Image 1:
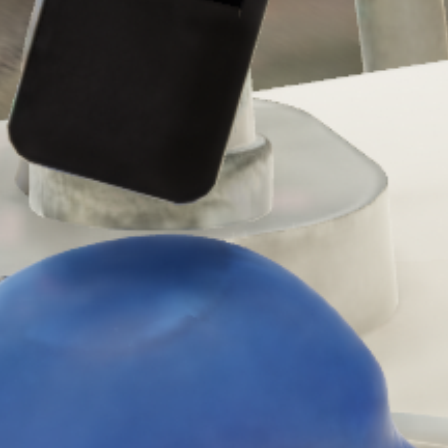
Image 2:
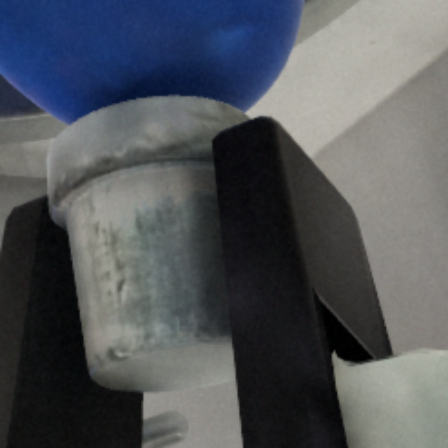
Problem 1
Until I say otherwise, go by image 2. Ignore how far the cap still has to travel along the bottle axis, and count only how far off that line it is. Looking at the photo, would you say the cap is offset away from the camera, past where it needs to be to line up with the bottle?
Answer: Yes

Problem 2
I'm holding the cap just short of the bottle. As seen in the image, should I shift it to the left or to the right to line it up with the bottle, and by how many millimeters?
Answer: To the right, 3.8 mm

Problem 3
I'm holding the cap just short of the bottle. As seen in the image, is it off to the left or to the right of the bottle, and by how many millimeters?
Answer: To the left, 3.8 mm

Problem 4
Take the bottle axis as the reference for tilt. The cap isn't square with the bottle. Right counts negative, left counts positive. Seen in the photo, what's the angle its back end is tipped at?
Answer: 9°

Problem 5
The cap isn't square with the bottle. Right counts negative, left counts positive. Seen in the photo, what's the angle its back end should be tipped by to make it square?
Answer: -9°

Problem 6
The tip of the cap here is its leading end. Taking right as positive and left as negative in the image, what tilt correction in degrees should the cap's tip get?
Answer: -9°
